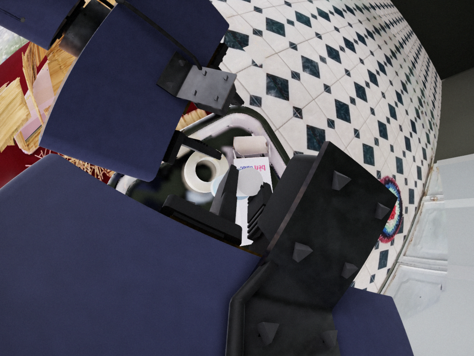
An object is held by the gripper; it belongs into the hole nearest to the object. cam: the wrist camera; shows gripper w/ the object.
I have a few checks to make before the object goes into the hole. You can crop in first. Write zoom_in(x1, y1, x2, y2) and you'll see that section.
zoom_in(160, 130, 280, 250)
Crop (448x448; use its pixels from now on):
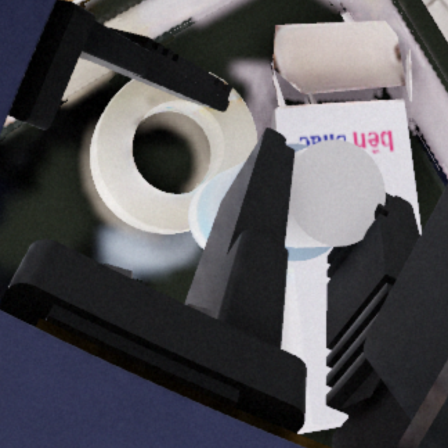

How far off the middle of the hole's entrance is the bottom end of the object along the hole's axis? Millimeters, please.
Unclear from nearly end-on: about 11 to 35 mm. A side view would help.

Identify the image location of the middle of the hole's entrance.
[178, 146]

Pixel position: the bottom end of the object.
[227, 217]

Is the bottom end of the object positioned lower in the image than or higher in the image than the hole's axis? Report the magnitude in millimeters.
21.3 mm lower

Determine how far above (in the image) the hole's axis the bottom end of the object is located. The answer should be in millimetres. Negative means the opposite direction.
-21.3

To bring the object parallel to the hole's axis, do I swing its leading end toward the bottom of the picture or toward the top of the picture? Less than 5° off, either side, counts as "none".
none

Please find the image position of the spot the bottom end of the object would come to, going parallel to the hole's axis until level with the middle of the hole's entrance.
[208, 221]

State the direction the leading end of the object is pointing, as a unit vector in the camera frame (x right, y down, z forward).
[-0.27, 0.09, 0.96]
